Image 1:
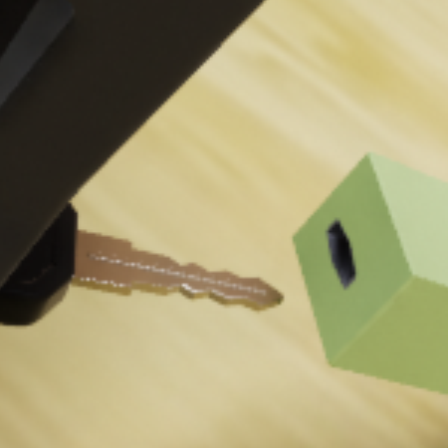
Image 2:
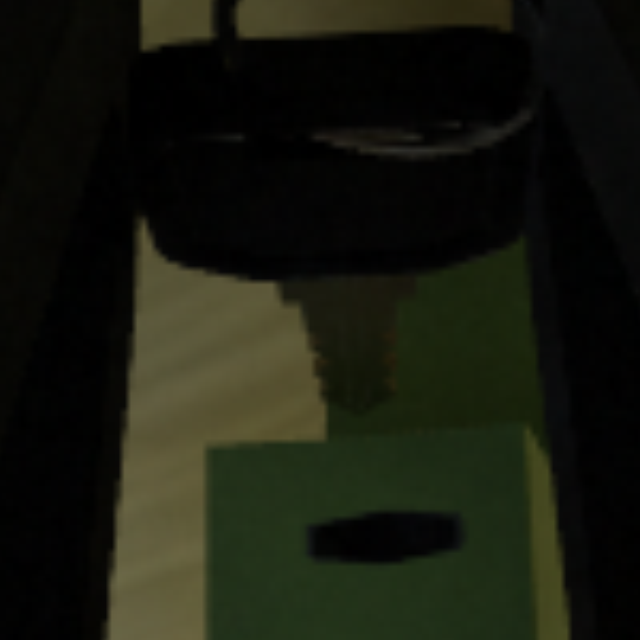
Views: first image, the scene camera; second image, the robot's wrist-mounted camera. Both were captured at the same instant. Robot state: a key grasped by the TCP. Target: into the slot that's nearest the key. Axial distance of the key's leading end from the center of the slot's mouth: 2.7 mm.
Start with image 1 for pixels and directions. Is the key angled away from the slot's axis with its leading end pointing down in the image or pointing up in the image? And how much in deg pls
Up, 4.2°

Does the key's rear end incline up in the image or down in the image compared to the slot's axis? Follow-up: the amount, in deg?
Down, 4.2°

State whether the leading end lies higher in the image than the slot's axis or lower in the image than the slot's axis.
Lower

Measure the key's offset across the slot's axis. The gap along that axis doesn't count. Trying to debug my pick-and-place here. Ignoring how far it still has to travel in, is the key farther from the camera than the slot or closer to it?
Farther

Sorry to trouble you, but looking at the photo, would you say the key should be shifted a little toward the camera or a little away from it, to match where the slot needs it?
toward

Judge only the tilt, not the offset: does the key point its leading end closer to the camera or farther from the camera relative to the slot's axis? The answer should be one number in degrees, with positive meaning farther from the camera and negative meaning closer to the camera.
-12.8

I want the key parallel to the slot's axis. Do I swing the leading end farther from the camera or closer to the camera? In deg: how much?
Farther, 12.8°

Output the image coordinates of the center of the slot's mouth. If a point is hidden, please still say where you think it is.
(341, 253)

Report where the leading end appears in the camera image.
(281, 299)

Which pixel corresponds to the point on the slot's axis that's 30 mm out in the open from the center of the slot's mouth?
(109, 177)

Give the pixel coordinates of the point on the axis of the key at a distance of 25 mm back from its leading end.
(66, 255)

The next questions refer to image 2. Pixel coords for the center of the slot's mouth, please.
(384, 537)

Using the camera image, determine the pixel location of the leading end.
(359, 405)

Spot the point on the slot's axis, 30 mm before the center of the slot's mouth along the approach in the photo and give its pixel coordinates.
(299, 469)

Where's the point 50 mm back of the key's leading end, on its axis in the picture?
(319, 5)

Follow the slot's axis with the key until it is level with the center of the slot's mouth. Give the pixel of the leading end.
(366, 412)

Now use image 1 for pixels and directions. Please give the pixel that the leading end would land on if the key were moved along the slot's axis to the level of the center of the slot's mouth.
(300, 304)

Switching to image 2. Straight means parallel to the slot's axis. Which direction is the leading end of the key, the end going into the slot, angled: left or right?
left

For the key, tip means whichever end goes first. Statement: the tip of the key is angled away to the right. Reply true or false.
false
